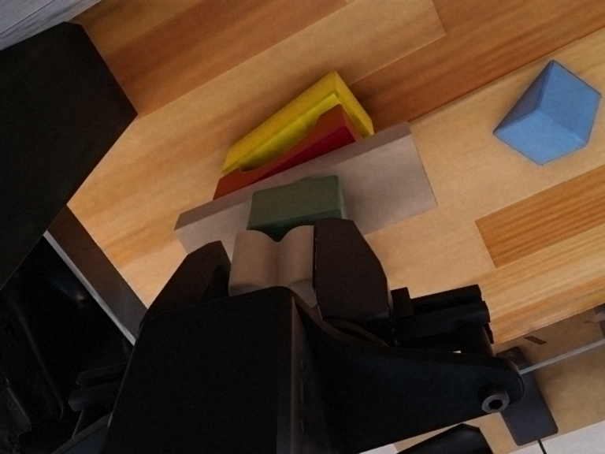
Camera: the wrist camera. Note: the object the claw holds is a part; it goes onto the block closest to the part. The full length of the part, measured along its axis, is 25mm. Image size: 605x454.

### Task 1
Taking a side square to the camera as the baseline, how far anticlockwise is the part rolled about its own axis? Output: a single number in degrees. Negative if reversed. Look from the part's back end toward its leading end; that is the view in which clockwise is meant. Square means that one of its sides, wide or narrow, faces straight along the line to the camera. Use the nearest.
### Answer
6.3
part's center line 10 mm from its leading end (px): (279, 281)

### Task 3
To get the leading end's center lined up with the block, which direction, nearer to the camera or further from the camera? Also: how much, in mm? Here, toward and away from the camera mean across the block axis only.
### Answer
further, 2.9 mm

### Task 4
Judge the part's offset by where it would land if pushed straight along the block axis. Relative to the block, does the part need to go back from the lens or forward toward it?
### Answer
Back from the lens, 2.9 mm.
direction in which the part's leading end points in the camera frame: [-0.01, -0.55, 0.84]
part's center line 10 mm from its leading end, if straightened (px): (278, 278)
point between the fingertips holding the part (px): (280, 261)
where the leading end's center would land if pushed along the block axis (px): (281, 252)

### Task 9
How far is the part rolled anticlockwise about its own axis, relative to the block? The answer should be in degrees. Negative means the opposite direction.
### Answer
-8.3

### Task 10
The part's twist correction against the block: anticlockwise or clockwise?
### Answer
The twist correction is anticlockwise.
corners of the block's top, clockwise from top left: (244, 229), (339, 211), (356, 291), (267, 307)

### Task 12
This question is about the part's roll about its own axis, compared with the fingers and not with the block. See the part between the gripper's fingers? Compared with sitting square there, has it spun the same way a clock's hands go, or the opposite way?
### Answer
It has spun the same way as a clock's hands, by 12.0°.

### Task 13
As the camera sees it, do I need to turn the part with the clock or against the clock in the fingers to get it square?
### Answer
against
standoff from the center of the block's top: 4.9 mm
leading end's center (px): (280, 260)

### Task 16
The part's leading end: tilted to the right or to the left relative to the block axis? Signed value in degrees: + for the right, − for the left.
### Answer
-1.5

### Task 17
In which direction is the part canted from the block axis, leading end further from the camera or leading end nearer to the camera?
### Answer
nearer

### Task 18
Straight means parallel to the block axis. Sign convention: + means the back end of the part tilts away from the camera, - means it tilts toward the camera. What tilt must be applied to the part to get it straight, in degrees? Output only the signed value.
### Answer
-5.4
